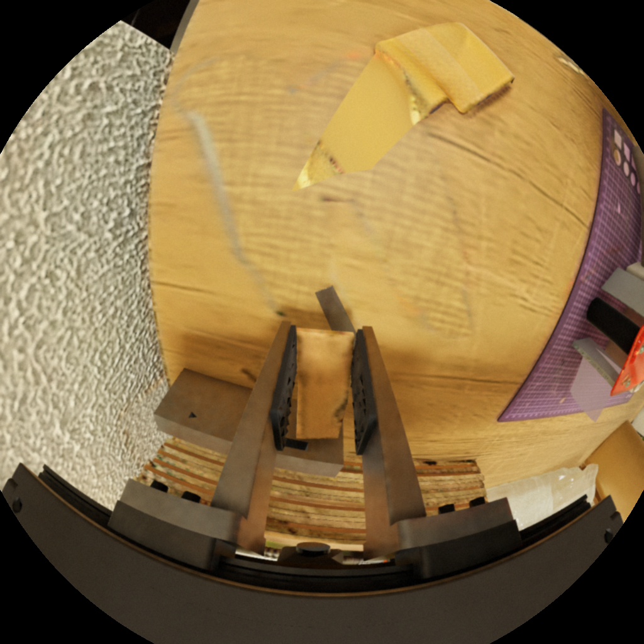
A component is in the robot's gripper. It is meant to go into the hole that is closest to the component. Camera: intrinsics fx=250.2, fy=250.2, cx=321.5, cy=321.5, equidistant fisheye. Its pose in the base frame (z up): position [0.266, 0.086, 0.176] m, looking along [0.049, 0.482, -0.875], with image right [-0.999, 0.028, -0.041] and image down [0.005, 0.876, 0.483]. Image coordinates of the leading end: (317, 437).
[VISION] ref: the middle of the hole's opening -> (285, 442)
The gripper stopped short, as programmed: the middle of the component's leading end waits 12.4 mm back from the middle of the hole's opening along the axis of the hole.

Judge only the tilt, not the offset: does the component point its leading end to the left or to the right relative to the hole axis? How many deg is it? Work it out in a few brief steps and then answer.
Leading end at (317, 437)
50 mm back along its center line: (323, 377)
If it were straight, that would be at (343, 378)
The difference has a component of 19.8 px to the left
At about 2.17 px/mm, that's 19.8 / 2.17 = 9.1 mm
Its tail end leans asin(9.1 / 50) = 10° that way, so its leading end points to the right
So: 10° right
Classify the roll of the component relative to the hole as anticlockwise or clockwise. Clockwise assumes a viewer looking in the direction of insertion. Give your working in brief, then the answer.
Across its leading end, its midline runs from (296, 437) to (337, 436)
Matched to the hole, that would run from (296, 435) to (337, 438)
So it's rolled about 7° anticlockwise
So: Anticlockwise
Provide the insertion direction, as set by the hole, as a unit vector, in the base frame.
[0.29, 0.96, 0.00]
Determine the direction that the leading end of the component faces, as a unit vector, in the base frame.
[0.10, 0.99, -0.02]
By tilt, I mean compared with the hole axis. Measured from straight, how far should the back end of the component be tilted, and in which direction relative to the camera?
3°, away from the camera
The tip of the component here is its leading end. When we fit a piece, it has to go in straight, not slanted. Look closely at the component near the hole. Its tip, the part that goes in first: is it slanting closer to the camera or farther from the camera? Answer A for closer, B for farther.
B
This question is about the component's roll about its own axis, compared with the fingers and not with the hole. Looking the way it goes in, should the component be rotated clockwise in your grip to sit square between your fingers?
Yes
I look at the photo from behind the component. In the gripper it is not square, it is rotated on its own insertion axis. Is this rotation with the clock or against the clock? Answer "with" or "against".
against
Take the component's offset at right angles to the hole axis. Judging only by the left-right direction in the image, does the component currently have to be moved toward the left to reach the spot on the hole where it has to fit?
Yes
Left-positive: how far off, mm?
-16.8 mm
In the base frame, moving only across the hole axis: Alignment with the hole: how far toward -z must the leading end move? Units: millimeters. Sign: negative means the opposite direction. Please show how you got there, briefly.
Move to the right ≈ -16.8 mm, along [-0.94, 0.28, 0.20]
Move away from the viewer ≈ -3.4 mm, along [-0.19, 0.06, -0.98]
z: -16.8 × 0.2 + -3.4 × -0.98 = 0.0 mm
So: 0.0
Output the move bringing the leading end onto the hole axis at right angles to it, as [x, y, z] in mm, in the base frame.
[16.5, -4.9, -0.1]
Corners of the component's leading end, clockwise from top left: (296, 435), (337, 434), (338, 438), (296, 439)
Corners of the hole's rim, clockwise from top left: (264, 432), (308, 442), (307, 450), (262, 441)
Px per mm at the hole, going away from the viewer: 1.3
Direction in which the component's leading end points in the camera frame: [-0.07, 0.86, 0.50]
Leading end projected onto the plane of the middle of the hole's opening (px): (312, 447)
